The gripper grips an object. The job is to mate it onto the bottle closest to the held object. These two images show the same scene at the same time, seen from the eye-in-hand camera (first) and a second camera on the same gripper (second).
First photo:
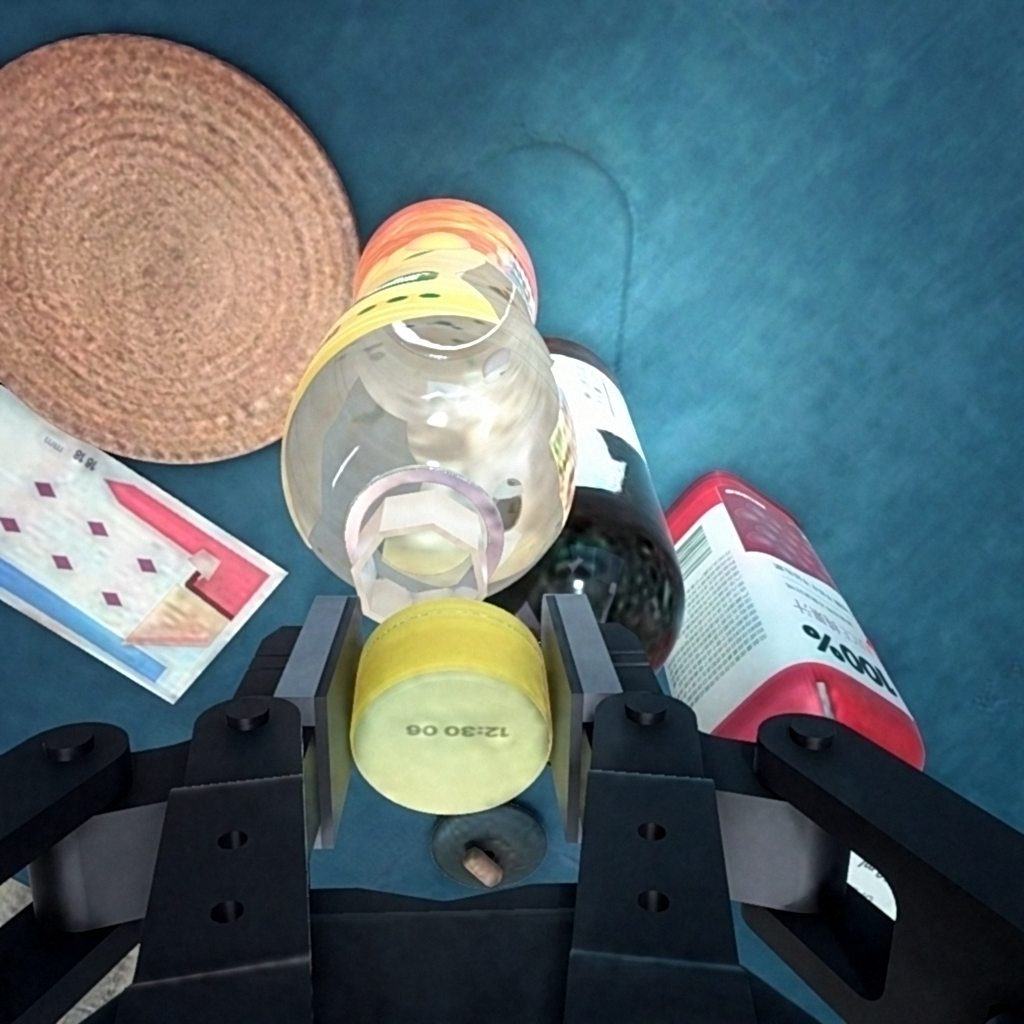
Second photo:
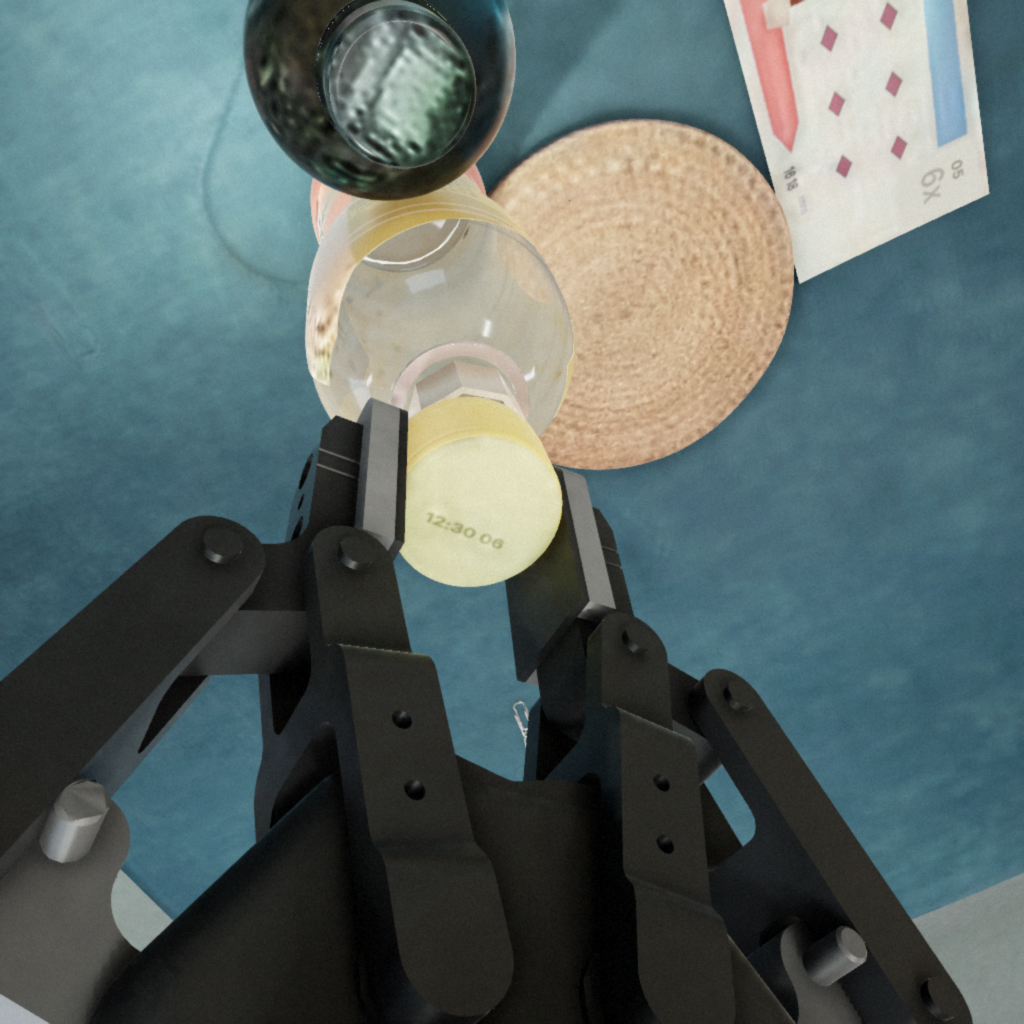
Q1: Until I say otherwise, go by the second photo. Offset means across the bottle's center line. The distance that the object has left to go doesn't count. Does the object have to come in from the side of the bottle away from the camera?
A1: No
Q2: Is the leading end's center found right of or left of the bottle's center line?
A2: Left
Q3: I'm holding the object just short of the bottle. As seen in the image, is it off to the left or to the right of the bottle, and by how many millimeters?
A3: To the left, 3.0 mm
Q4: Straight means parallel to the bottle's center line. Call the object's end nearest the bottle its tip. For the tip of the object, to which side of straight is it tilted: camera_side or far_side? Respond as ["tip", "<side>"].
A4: ["tip", "far_side"]
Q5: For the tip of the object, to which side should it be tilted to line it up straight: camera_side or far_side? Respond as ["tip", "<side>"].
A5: ["tip", "camera_side"]
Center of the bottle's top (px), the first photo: (419, 582)
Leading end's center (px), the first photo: (452, 671)
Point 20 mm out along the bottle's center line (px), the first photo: (413, 648)
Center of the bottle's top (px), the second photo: (470, 441)
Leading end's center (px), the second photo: (463, 472)
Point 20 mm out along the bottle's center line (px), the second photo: (485, 488)
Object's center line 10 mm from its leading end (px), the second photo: (472, 496)
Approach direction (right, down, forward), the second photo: [-0.18, -0.51, 0.84]
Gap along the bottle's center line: 22.5 mm
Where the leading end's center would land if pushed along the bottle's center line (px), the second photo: (448, 420)
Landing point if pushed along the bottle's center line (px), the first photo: (454, 595)
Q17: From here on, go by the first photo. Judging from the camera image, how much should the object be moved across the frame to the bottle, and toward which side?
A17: 6.5 mm toward the left
